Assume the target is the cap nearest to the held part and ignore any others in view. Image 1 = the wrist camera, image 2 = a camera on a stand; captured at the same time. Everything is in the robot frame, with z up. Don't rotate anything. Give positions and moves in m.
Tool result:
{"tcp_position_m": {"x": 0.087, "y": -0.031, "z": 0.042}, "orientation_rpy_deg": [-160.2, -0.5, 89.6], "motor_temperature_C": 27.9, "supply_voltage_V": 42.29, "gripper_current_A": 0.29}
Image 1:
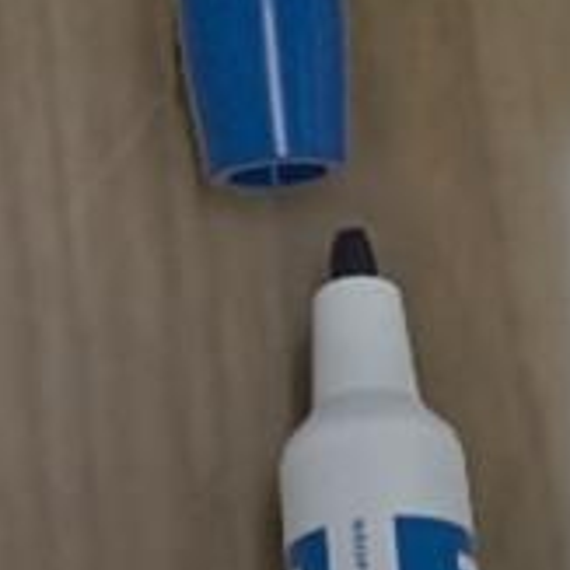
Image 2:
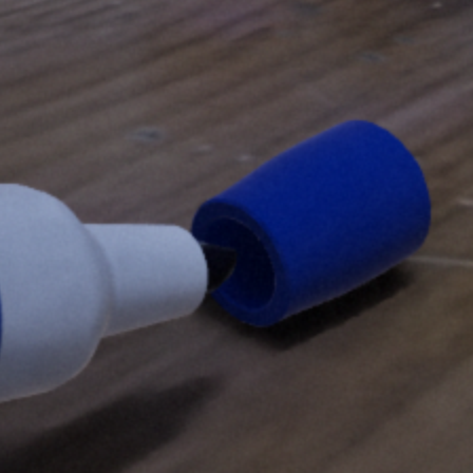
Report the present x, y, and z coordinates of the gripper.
{"x": 0.087, "y": -0.031, "z": 0.042}
